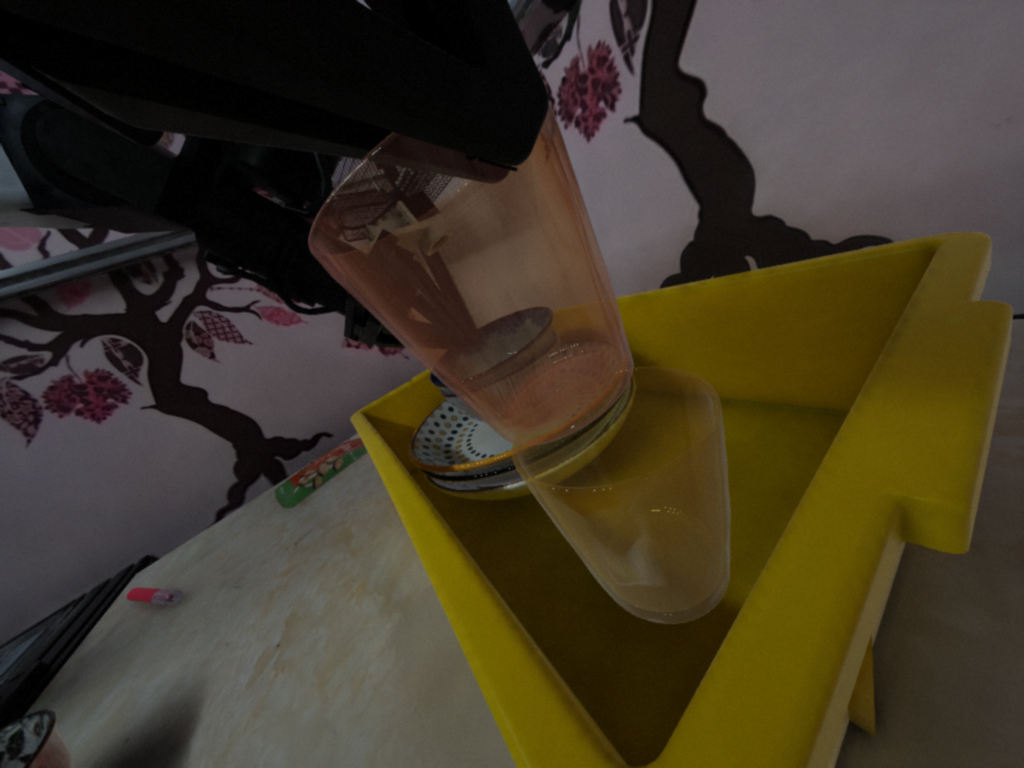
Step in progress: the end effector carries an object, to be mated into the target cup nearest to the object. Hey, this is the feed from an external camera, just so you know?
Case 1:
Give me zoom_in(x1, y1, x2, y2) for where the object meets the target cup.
zoom_in(240, 0, 850, 610)
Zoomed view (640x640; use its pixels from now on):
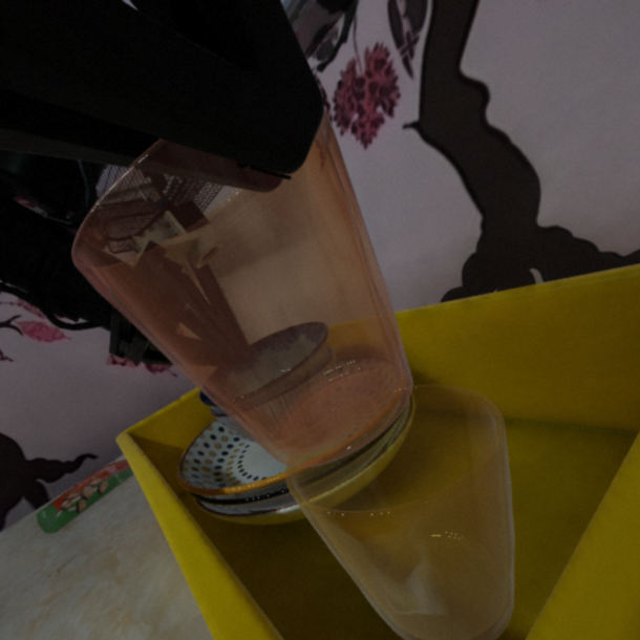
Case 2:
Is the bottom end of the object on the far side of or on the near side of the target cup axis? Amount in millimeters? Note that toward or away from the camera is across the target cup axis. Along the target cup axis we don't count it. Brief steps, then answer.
Leading end at (338, 412), target cup at (379, 436)
Gap along the axis ≈ 14.9 mm
Pushed straight in, it lands at (350, 442)
Its miss has a component of 4.6 px to the far side
Scale that way ≈ 1.25 px/mm
Offset = 4.6 / 1.25 = 3.7 mm
Answer: 3.7 mm to the far side
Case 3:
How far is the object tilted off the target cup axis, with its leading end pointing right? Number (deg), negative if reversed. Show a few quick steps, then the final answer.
Leading end at (338, 412)
50 mm back along its center line: (269, 304)
If it were straight, that would be at (287, 293)
The difference has a component of 20.4 px left
At about 2.85 px/mm, that's 20.4 / 2.85 = 7.2 mm
Its top leans asin(7.2 / 50) = 8° that way, so its leading end points right
Answer: 8
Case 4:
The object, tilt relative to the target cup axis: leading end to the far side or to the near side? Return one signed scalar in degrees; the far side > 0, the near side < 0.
4
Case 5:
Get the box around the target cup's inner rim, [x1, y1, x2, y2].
[289, 386, 496, 510]
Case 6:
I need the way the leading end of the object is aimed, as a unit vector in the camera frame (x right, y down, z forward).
[0.54, 0.76, 0.35]
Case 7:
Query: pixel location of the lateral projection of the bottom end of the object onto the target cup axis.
(367, 405)
